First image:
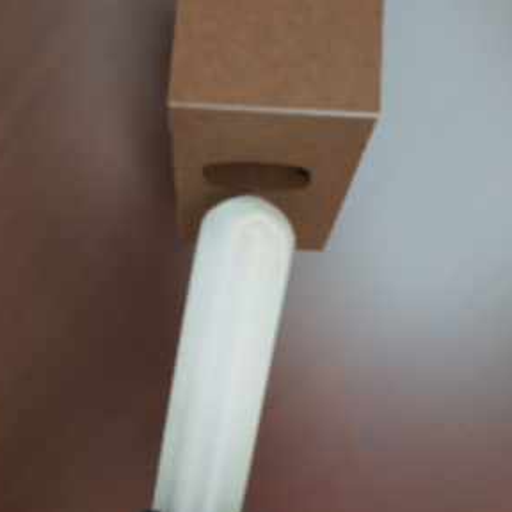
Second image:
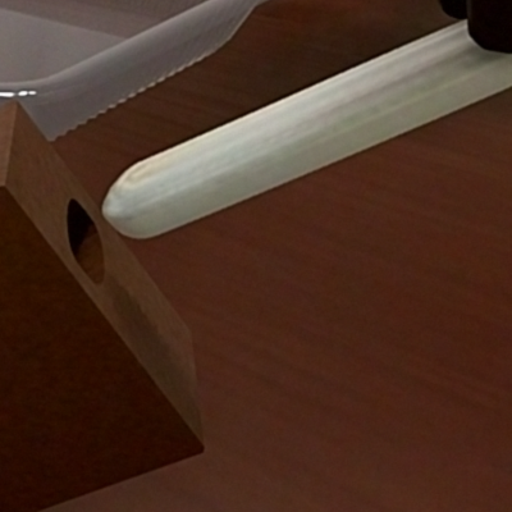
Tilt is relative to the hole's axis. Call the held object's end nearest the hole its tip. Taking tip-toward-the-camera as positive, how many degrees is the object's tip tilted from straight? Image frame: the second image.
-6 degrees
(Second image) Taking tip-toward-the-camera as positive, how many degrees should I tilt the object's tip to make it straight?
6 degrees
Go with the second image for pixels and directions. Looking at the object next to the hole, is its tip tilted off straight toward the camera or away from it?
Its tip is tilted off away from the camera.
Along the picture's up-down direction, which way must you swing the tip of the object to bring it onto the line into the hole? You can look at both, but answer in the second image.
Downward
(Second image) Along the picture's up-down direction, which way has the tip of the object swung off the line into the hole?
Upward
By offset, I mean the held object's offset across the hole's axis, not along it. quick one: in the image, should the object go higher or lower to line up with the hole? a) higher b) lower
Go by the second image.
b
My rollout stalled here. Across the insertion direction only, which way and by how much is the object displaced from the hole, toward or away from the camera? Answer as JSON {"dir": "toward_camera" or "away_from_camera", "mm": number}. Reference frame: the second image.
{"dir": "toward_camera", "mm": 1.3}
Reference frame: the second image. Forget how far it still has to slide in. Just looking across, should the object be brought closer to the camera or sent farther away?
farther away
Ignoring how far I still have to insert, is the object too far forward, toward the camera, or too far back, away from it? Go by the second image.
It's too far forward.
